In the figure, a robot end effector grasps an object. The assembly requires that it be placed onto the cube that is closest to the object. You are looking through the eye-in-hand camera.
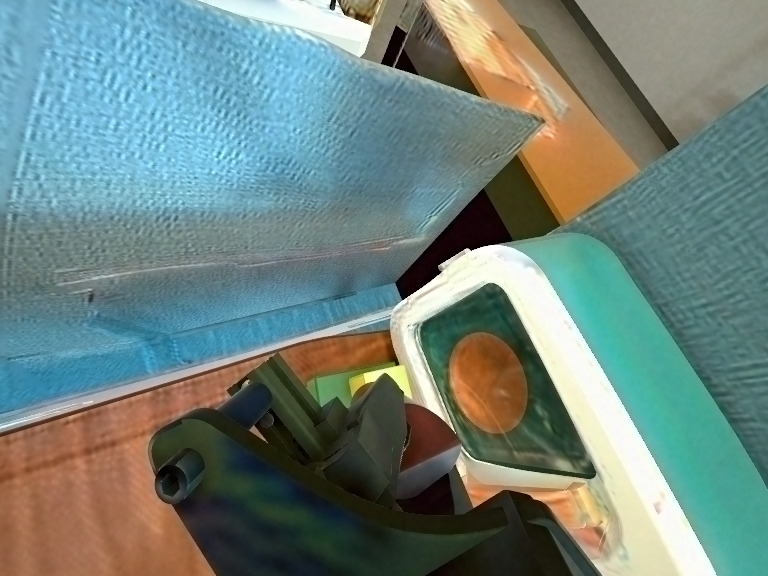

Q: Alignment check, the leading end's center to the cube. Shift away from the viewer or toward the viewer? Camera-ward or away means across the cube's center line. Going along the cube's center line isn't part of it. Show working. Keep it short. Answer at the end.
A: Leading end at (374, 407), cube at (390, 393)
Gap along the axis ≈ 13.2 mm
Pushed straight on, it lands at (366, 408)
Its miss has a component of 25.5 px toward the viewer
Scale that way ≈ 1.56 px/mm
Offset = 25.5 / 1.56 = 16.3 mm
Answer: away
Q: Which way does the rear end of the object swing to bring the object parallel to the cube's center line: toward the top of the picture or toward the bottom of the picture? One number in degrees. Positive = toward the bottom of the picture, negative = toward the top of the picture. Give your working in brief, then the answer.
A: Leading end at (374, 407)
50 mm back along its center line: (397, 434)
If it were straight, that would be at (422, 404)
The difference has a component of 26.4 px toward the bottom of the picture
At about 2.84 px/mm, that's 26.4 / 2.84 = 9.3 mm
Its rear end leans asin(9.3 / 50) = 11° that way, so its leading end points toward the top of the picture
Answer: -11
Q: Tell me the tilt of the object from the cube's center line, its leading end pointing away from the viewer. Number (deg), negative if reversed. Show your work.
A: Leading end at (374, 407)
50 mm back along its center line: (397, 434)
If it were straight, that would be at (422, 404)
The difference has a component of 26.1 px toward the viewer
At about 2.29 px/mm, that's 26.1 / 2.29 = 11.4 mm
Its rear end leans asin(11.4 / 50) = 13° that way, so its leading end points away from the viewer
Answer: 13
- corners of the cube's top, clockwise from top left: (362, 373), (404, 363), (417, 412), (373, 426)
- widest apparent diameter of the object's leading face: 54 px
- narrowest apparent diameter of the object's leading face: 49 px
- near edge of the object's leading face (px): (349, 409)
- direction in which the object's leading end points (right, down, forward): [-0.20, 0.19, 0.96]
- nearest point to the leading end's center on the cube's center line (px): (400, 391)
